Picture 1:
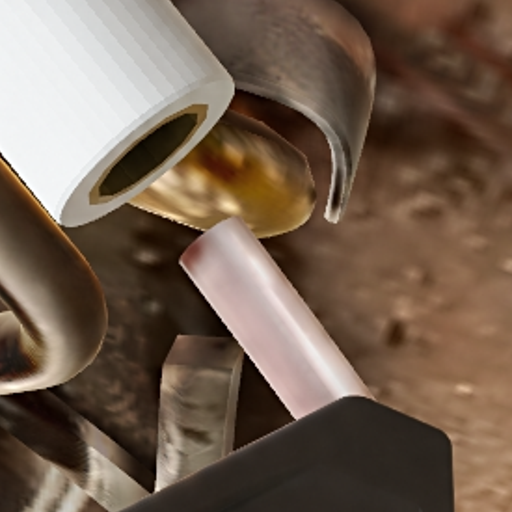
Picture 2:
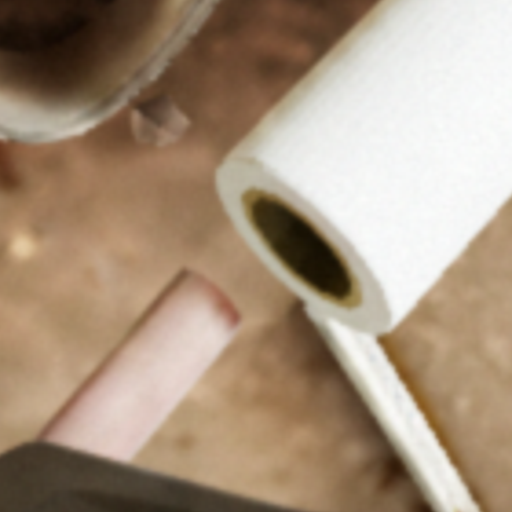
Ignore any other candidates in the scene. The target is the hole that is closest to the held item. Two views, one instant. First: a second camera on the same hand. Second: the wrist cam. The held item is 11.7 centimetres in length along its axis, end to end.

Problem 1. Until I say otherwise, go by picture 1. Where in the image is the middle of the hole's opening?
(148, 155)
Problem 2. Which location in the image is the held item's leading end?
(209, 239)
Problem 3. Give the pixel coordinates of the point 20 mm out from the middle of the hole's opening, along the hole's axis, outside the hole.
(271, 308)
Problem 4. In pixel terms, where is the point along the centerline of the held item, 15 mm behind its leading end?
(295, 355)
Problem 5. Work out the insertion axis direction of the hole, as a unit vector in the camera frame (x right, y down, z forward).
[-0.63, -0.78, 0.03]
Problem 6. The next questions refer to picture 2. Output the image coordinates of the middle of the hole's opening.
(301, 248)
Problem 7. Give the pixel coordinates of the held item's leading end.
(210, 298)
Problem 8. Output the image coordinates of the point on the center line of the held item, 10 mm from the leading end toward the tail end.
(143, 376)
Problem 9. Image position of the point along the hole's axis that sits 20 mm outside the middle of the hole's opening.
(162, 397)
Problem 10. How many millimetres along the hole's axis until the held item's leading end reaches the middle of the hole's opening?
10 mm
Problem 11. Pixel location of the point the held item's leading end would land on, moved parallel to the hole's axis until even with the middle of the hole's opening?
(278, 225)
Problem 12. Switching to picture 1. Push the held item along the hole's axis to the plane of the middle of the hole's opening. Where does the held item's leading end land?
(148, 163)
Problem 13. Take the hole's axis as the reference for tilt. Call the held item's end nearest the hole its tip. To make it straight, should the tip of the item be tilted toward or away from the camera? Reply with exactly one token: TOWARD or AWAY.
TOWARD
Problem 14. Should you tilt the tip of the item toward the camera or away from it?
toward
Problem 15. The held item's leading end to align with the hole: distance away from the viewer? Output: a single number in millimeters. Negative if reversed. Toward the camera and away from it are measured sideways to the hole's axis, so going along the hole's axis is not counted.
-3
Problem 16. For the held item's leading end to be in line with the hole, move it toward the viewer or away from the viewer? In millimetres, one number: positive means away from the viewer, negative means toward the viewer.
-3
